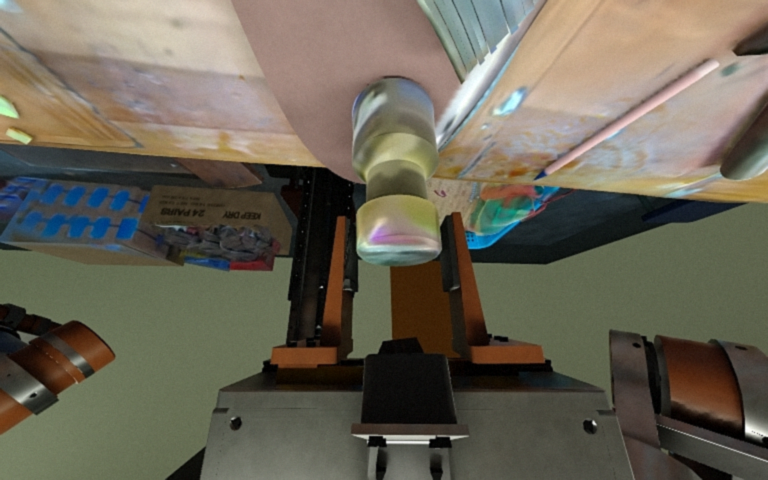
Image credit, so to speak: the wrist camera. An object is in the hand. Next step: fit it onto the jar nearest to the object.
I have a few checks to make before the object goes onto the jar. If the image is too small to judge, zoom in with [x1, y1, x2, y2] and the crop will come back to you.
[340, 150, 470, 280]
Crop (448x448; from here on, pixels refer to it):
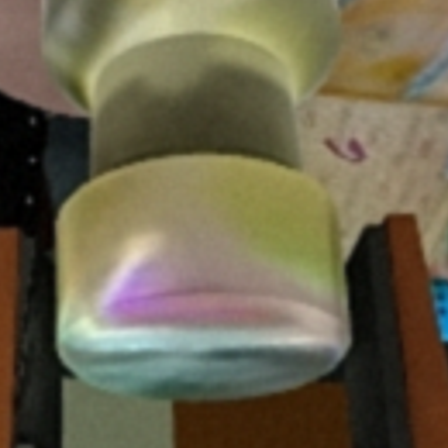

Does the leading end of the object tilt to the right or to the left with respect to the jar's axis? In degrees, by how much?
0 deg

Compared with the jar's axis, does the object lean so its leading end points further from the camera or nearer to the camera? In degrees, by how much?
0 deg

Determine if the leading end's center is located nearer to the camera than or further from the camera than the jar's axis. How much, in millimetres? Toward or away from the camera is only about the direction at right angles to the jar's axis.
5 mm nearer

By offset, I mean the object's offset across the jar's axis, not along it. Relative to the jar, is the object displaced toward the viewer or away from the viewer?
Toward the viewer
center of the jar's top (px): [197, 202]
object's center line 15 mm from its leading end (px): [200, 318]
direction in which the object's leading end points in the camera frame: [-0.01, -0.93, 0.37]
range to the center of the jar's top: 14.2 cm
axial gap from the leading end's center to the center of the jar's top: 9 mm
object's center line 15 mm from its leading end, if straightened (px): [201, 318]
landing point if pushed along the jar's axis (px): [195, 187]
